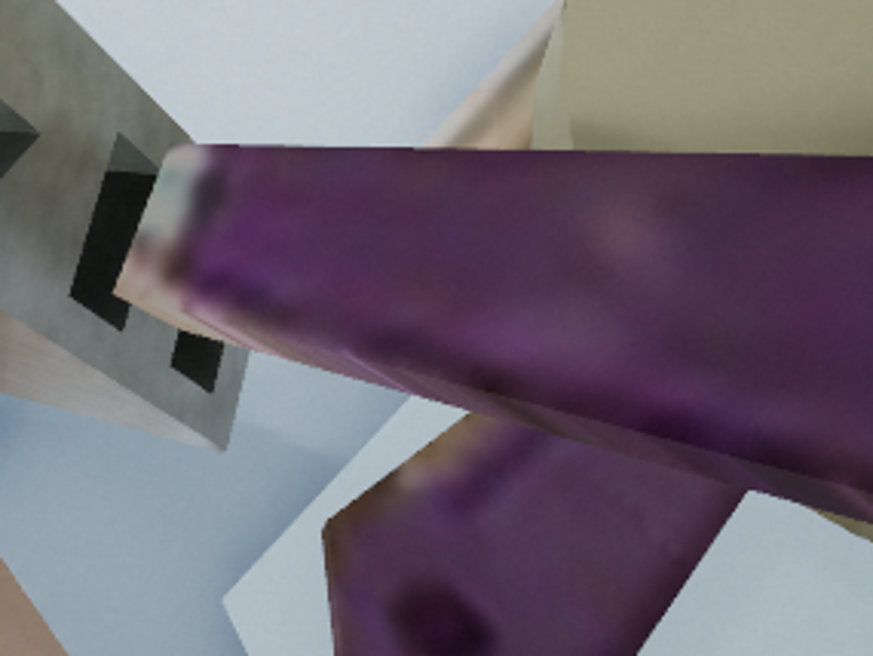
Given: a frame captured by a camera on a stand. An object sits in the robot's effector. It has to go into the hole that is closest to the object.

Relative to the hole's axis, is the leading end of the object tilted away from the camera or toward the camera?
away

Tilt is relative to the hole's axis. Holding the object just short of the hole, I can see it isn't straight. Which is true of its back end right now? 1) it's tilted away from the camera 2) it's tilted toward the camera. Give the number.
2

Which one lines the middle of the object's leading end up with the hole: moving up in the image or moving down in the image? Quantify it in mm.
down, 0.2 mm

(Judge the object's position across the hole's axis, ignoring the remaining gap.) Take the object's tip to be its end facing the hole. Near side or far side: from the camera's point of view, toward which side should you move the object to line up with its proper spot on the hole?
Far side

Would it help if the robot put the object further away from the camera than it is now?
Yes
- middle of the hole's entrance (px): [120, 232]
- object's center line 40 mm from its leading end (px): [707, 317]
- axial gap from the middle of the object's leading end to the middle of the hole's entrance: 6.0 mm
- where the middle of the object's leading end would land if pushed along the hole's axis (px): [111, 228]
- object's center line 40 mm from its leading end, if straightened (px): [749, 313]
